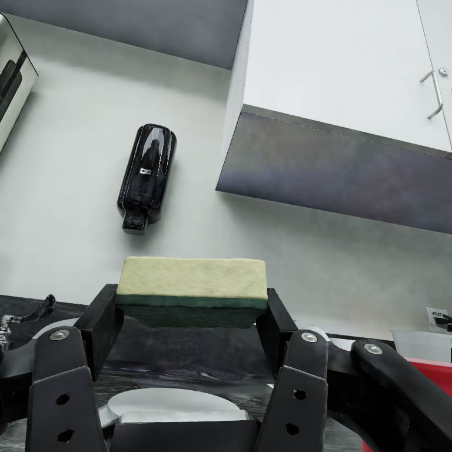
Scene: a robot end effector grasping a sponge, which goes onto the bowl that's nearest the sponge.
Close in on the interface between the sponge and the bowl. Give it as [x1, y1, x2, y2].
[60, 192, 320, 452]
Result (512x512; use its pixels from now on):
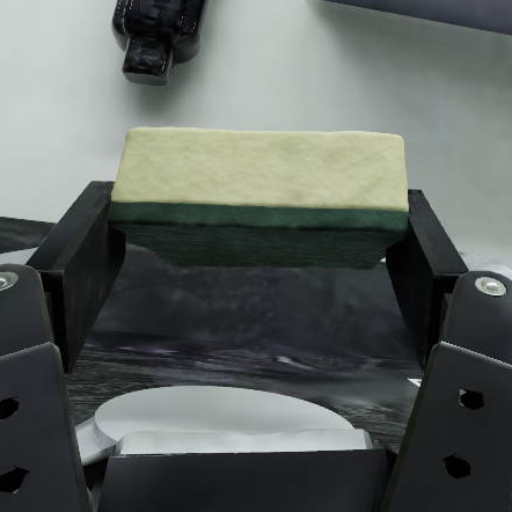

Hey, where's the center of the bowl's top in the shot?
(229, 417)

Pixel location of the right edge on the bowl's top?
(356, 429)

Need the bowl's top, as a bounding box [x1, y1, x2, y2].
[93, 385, 355, 467]

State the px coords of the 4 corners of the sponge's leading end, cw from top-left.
(79, 227), (416, 236), (374, 272), (167, 267)

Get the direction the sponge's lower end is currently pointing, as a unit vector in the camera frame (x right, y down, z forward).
[-0.02, 0.89, -0.45]

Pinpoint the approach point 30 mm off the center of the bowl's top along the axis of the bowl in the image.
(249, 286)

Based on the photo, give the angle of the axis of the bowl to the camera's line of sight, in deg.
76.1

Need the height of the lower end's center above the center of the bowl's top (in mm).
38

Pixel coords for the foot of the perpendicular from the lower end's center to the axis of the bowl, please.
(253, 254)

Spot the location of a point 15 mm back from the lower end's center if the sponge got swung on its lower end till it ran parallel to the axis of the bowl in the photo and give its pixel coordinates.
(270, 201)

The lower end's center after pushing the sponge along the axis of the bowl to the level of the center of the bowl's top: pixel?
(241, 413)

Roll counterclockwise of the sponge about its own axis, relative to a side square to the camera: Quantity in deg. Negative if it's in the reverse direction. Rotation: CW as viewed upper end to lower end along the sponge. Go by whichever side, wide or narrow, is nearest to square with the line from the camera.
-4.8

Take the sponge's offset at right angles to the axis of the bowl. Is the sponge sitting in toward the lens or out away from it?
out

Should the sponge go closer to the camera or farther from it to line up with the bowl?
Closer

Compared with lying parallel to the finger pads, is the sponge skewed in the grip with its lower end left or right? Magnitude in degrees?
1.4° left

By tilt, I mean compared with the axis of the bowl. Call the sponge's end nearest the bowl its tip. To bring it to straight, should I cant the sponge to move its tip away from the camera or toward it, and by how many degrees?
Tip away from the camera, 6.6°

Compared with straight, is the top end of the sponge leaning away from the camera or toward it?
Away

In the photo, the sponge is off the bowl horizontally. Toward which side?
The right side

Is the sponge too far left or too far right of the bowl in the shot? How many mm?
Right, 3 mm

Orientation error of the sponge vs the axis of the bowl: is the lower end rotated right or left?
Right

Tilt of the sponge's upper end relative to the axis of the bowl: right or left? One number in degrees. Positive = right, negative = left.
-4.0
